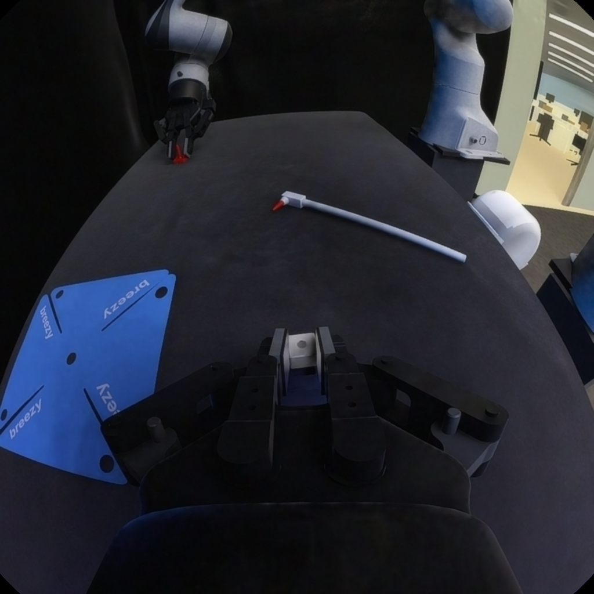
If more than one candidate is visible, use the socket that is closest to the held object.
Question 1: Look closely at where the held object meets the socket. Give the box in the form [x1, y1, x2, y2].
[230, 310, 330, 410]
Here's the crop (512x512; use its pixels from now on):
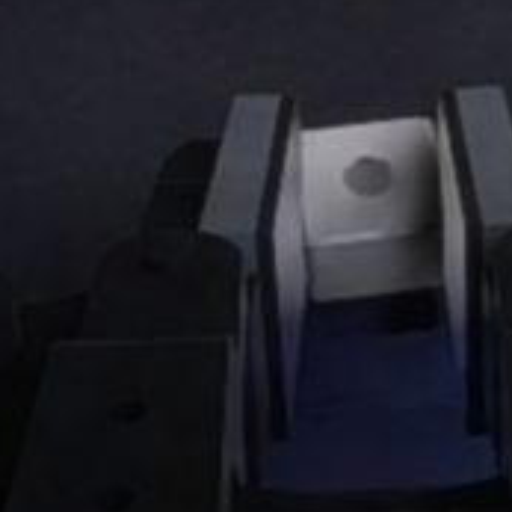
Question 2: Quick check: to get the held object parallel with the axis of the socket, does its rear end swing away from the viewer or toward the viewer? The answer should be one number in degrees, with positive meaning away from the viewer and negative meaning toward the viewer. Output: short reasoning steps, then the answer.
Bottom at (373, 239)
10 mm back along its center line: (369, 187)
If it were straight, that would be at (370, 197)
The difference has a component of 10.7 px away from the viewer
At about 7.65 px/mm, that's 10.7 / 7.65 = 1.4 mm
Its rear end leans asin(1.4 / 10) = 8° that way, so its bottom points toward the viewer
Final answer: -8
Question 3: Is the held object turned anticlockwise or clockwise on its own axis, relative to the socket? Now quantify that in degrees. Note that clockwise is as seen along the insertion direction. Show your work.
Across its bottom, its midline runs from (303, 247) to (442, 229)
Matched to the socket, that would run from (303, 242) to (443, 234)
So it's rolled about 5° anticlockwise
Final answer: 5 degrees anticlockwise
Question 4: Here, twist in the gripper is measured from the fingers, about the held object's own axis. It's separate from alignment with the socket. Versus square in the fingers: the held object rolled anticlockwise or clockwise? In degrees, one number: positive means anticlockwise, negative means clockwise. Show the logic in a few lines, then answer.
Across its bottom, its midline runs from (303, 247) to (442, 229)
Square in the fingers, that would run from (303, 241) to (443, 235)
So it's rolled about 6° anticlockwise
Final answer: 6
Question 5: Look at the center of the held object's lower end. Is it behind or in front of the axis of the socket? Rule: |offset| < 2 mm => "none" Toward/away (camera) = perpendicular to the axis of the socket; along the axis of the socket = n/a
Behind
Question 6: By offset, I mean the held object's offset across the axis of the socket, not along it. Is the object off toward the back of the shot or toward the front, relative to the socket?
Toward the back
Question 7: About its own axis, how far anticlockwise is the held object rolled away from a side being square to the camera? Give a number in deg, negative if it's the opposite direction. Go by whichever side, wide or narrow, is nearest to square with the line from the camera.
4
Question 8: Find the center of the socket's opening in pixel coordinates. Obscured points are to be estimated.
(362, 268)
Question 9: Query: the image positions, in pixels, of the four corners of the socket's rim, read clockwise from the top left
(287, 209), (430, 201), (440, 330), (290, 338)
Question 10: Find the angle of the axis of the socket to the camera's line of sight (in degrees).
27
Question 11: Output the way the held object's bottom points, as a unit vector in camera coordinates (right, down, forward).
[0.06, 0.75, 0.66]
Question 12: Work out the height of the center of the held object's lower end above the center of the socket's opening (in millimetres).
2.4
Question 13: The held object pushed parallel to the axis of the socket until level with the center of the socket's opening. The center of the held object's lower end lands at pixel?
(373, 248)
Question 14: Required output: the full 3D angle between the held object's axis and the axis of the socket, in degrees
8
